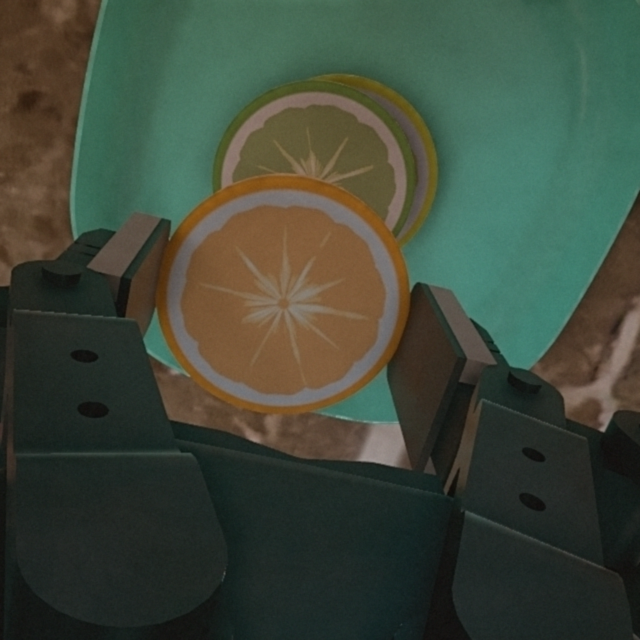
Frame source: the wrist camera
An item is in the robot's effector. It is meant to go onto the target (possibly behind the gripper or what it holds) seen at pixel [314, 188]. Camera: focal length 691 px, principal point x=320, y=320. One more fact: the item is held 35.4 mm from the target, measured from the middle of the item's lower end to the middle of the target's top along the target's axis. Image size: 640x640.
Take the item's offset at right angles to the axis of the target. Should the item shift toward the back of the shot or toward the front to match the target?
Toward the front
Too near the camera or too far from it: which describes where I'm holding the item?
Too far from it.
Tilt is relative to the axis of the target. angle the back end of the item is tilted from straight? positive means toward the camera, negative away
+5.4°
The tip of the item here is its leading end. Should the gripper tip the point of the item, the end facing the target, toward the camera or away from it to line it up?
Toward the camera
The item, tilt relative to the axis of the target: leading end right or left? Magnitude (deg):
left, 1.5°
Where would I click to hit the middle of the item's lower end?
x=283, y=289
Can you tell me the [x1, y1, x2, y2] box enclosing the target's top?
[212, 81, 416, 280]
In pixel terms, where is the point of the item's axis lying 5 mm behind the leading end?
x=284, y=298
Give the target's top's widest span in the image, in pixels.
205 px
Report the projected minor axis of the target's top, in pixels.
197 px
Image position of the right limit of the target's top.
x=416, y=189
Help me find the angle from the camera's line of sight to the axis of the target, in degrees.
17.1°
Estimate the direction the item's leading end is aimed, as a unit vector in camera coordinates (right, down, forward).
[-0.05, -0.38, 0.92]
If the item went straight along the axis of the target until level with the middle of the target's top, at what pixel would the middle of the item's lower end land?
x=287, y=230
